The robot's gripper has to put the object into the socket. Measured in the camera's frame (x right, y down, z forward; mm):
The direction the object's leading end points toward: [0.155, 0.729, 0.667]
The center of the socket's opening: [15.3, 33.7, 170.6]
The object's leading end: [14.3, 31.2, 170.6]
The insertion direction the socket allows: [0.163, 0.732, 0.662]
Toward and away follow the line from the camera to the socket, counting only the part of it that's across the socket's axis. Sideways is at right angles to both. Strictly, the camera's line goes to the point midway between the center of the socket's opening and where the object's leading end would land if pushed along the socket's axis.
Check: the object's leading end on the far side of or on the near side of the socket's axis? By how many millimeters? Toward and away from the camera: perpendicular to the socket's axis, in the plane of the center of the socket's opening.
1.7 mm to the far side

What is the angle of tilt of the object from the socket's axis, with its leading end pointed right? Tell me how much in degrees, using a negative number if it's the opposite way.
0

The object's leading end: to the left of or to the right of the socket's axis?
left

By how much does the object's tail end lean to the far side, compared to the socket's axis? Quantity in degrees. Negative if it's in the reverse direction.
0
